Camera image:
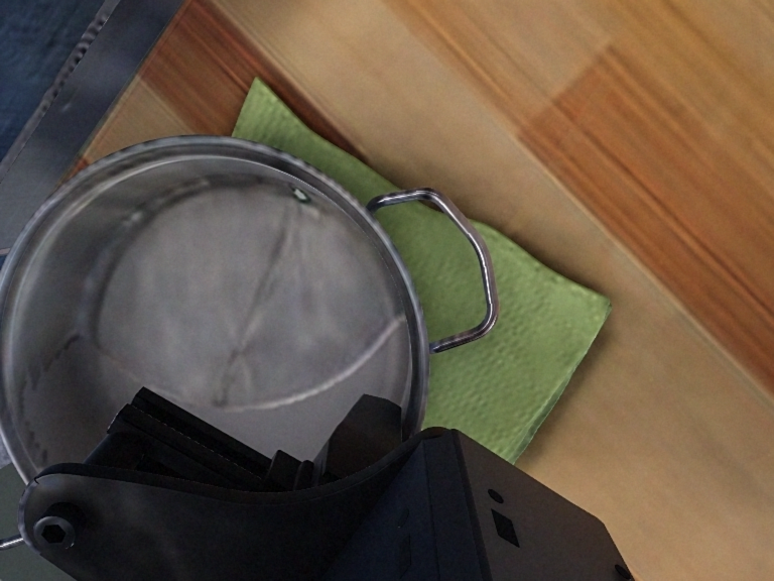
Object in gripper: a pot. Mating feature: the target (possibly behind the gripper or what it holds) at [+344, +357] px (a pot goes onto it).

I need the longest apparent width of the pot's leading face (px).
325
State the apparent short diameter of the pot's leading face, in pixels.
313
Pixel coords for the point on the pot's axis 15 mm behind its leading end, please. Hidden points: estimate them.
(223, 354)
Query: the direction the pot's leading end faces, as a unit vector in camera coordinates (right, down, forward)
[0.08, -0.07, 0.99]
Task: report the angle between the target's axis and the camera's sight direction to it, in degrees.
27
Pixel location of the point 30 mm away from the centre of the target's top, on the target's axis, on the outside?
(302, 399)
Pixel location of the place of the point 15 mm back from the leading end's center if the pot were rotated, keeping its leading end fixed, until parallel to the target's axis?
(213, 363)
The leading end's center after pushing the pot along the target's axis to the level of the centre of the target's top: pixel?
(265, 330)
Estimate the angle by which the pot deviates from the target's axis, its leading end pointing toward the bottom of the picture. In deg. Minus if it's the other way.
9
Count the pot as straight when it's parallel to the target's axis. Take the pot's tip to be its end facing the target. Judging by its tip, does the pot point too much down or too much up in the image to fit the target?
down
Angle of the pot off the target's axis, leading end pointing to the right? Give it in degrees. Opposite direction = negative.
-10
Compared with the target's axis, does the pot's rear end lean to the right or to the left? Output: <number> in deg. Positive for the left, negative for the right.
-10
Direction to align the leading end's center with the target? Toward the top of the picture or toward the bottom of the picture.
down
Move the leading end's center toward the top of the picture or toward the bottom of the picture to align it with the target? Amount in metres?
0.0058 m down
